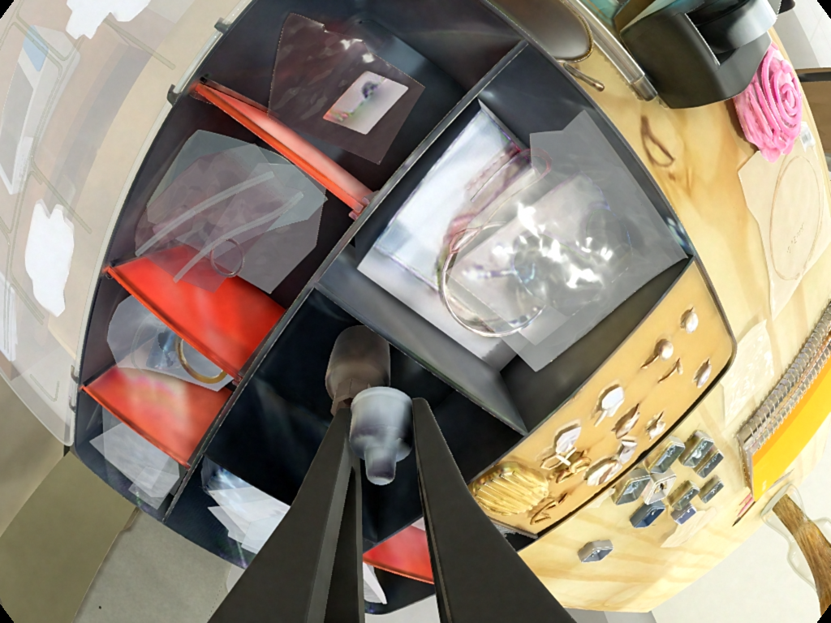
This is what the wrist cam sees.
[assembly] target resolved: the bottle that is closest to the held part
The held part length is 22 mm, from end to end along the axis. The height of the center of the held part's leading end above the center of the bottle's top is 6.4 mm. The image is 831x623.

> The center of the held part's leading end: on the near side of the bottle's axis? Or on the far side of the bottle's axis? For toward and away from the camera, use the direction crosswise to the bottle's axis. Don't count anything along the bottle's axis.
near side
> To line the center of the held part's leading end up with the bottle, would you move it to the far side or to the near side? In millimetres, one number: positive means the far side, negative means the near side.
7.5
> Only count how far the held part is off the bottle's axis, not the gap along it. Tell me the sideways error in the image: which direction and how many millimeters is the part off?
Right, 8.5 mm
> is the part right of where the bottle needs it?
yes
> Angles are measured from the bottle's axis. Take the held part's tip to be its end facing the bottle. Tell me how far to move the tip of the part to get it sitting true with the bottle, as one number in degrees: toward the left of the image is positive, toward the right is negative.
-2°
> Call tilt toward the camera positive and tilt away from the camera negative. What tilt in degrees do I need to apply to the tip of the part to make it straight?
-12°
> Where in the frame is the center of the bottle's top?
(352, 411)
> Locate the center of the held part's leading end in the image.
(383, 408)
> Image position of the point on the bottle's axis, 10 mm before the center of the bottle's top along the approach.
(348, 433)
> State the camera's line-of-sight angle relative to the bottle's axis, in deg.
39 degrees
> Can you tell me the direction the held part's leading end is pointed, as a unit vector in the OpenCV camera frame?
[-0.04, -0.55, 0.83]
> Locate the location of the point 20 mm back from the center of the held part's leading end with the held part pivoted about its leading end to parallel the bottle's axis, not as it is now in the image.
(380, 462)
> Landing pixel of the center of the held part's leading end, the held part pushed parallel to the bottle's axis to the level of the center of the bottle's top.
(384, 394)
